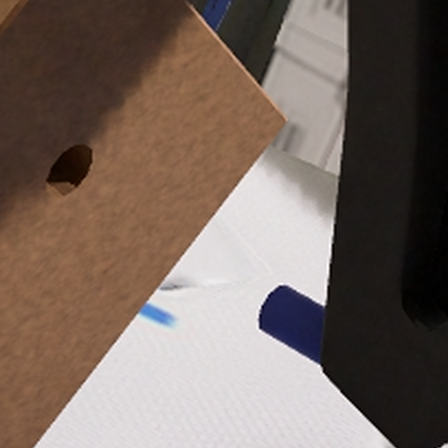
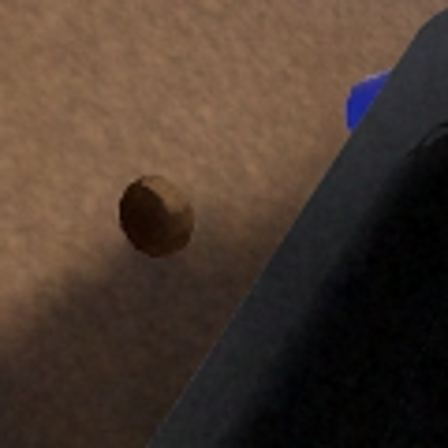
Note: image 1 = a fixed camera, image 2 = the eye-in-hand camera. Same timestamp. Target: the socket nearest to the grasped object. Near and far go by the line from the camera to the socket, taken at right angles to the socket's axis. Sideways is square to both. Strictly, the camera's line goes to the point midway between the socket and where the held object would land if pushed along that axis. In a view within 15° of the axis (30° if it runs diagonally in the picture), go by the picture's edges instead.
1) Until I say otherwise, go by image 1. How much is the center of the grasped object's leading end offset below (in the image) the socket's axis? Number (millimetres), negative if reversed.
-2.0
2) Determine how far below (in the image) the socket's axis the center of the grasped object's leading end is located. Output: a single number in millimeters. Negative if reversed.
-2.0
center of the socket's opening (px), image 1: [69, 170]
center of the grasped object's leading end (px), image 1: [274, 308]
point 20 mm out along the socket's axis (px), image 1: [181, 258]
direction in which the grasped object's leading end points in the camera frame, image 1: [-0.68, -0.32, 0.66]
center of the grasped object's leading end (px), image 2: [378, 117]
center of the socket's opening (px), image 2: [157, 216]
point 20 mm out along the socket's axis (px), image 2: [286, 156]
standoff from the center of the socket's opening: 33.3 mm
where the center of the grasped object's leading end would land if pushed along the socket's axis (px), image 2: [141, 226]
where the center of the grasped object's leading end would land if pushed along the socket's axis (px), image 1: [79, 158]
